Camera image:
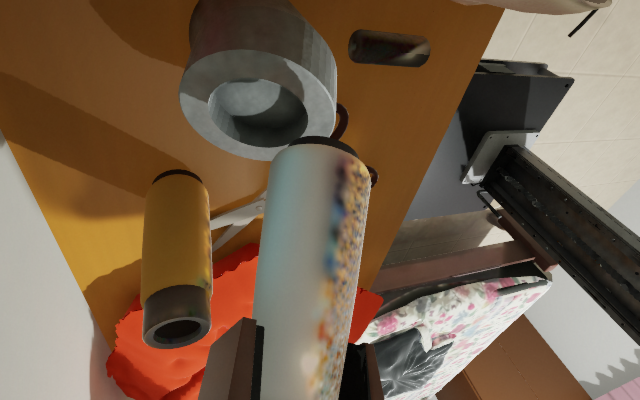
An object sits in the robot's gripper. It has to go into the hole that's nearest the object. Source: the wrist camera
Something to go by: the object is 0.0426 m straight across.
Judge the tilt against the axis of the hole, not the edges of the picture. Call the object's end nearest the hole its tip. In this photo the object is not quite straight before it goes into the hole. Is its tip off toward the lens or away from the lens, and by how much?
Toward the lens, 5°

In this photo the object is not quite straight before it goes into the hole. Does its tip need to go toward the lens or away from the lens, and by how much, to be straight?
Away from the lens, 5°

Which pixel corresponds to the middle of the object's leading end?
[322, 156]

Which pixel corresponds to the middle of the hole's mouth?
[258, 117]

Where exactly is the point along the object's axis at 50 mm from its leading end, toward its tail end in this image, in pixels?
[306, 270]

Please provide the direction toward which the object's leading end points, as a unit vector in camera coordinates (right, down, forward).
[0.12, -0.90, 0.42]

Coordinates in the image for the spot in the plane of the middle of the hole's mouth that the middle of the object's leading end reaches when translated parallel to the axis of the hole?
[324, 119]

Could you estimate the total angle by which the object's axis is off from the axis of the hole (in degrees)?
6°
